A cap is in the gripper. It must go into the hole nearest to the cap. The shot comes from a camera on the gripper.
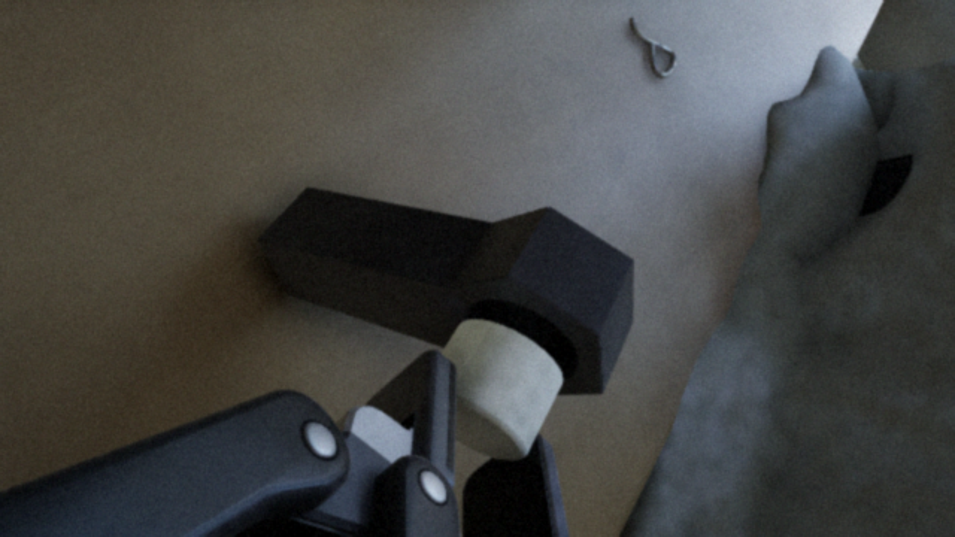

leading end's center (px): (508, 356)
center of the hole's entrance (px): (519, 342)
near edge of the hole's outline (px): (536, 312)
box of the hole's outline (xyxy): [464, 299, 578, 382]
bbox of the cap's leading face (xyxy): [457, 319, 563, 391]
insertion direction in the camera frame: [0.45, -0.69, 0.57]
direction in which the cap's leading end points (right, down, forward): [0.47, -0.73, 0.49]
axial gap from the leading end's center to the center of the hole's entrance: 9.7 mm
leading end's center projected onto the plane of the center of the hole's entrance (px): (526, 324)
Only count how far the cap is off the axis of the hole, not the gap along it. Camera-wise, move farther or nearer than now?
Farther
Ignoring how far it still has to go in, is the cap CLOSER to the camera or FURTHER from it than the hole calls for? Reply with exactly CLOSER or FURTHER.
CLOSER
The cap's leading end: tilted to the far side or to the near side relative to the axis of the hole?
near side
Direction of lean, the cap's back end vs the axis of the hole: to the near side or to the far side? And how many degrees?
far side, 5 degrees
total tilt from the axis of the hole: 5 degrees
